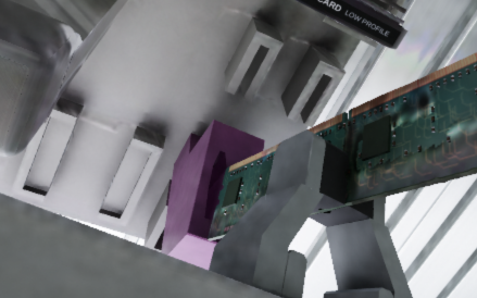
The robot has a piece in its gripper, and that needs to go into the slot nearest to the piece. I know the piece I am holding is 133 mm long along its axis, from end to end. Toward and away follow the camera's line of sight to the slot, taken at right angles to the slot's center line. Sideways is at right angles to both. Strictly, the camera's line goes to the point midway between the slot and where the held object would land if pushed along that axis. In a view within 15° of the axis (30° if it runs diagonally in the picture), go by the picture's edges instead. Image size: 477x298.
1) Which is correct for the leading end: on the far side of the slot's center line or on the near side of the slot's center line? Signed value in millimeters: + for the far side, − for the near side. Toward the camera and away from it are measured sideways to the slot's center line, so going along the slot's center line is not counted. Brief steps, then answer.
Leading end at (218, 202), slot at (216, 183)
Gap along the axis ≈ 4.5 mm
Pushed straight in, it lands at (214, 207)
Its miss has a component of 19.4 px to the near side
Scale that way ≈ 1.99 px/mm
Offset = 19.4 / 1.99 = 9.7 mm
Answer: -9.7
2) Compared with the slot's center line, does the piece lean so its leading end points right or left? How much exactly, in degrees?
Left, 14°
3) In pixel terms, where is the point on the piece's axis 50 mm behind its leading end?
(296, 174)
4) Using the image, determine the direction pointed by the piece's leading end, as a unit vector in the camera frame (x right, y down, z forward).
[-0.59, 0.37, 0.71]
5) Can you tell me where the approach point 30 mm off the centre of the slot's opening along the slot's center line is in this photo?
(247, 148)
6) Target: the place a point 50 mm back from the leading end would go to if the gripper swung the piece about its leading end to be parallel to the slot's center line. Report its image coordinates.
(277, 138)
